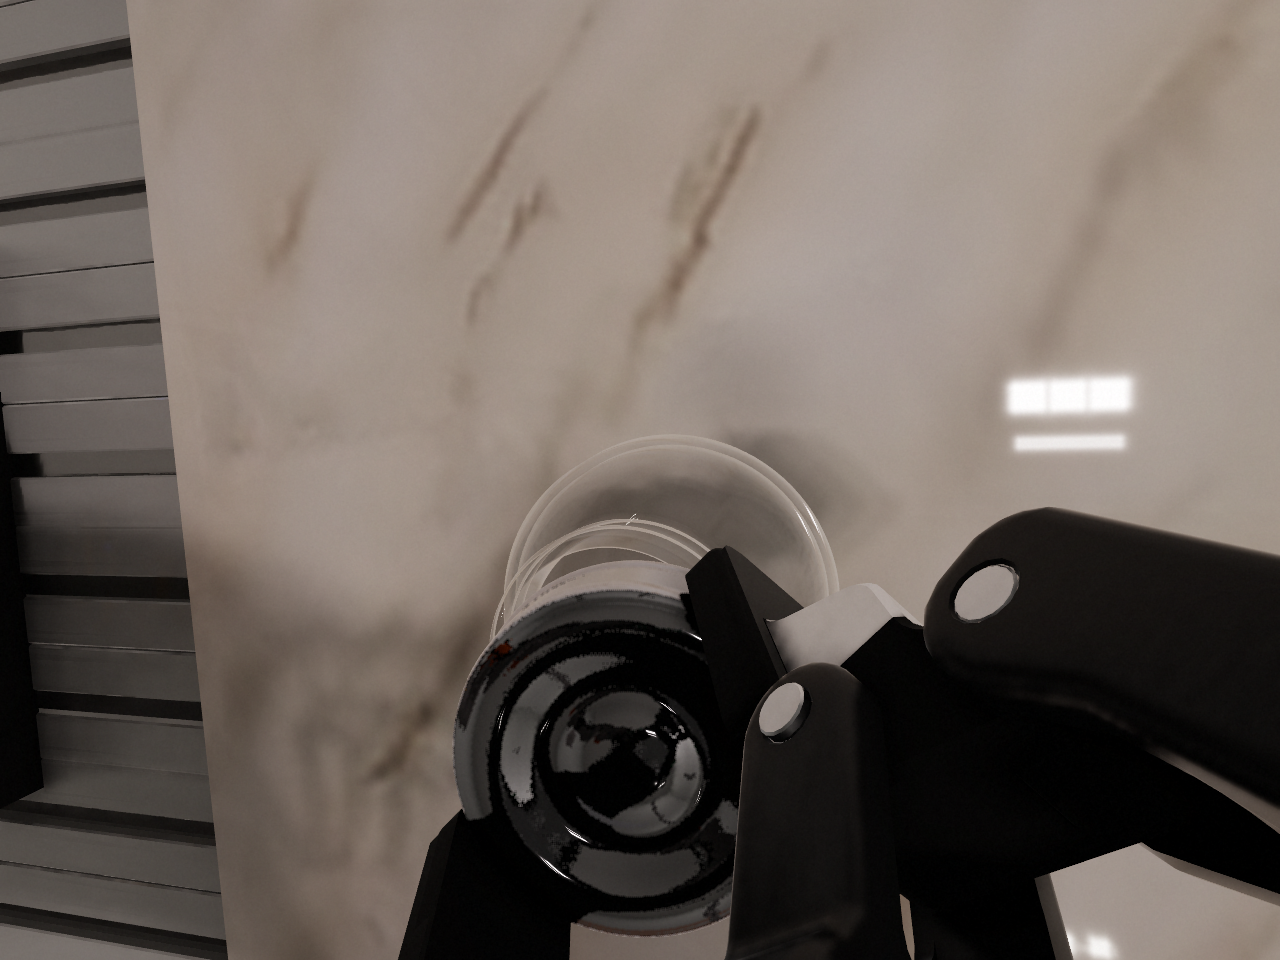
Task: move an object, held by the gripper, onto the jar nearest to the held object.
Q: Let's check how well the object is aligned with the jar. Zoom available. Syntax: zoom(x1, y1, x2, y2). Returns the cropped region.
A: zoom(350, 310, 1000, 960)
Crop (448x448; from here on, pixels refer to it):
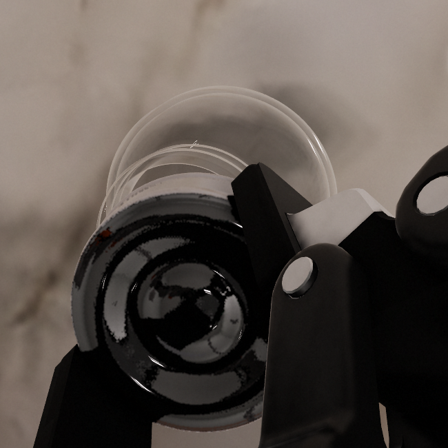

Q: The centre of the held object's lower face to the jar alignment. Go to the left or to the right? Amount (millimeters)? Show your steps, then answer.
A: Leading end at [200, 287], jar at [180, 247]
Gap along the axis ≈ 13.9 mm
Pushed straight on, it lands at [214, 264]
Its miss has a component of 34.0 px to the right
Scale that way ≈ 3.86 px/mm
Offset = 34.0 / 3.86 = 8.8 mm
Answer: left, 8.8 mm

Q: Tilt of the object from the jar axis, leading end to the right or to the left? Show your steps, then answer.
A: Leading end at [200, 287]
10 mm back along its center line: [193, 307]
If it were straight, that would be at [187, 307]
The difference has a component of 5.3 px to the right
At about 4.7 px/mm, that's 5.3 / 4.7 = 1.1 mm
Its rear end leans asin(1.1 / 10) = 6° that way, so its leading end points to the left
Answer: left

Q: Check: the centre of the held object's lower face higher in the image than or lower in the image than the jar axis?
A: lower

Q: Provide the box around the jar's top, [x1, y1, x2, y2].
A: [94, 154, 273, 337]

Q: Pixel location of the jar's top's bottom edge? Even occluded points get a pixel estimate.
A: [180, 337]

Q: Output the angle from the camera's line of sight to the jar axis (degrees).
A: 26°
